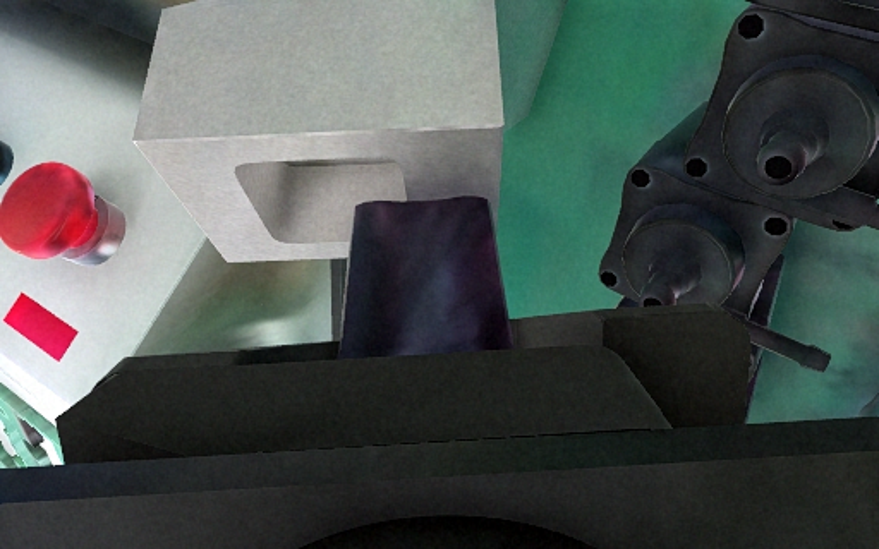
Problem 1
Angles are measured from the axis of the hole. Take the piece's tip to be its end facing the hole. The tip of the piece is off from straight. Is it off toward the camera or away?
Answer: away
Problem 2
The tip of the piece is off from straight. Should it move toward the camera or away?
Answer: toward
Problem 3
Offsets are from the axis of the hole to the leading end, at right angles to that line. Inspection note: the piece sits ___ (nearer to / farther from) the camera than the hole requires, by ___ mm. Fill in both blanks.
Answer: Farther from, 5 mm
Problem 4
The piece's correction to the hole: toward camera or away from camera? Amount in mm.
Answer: Toward camera, 5 mm.
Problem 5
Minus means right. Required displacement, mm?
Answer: 27 mm
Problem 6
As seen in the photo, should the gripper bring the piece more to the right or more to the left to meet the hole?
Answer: It should bring it more to the left.
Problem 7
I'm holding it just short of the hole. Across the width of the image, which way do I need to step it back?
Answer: To the left.
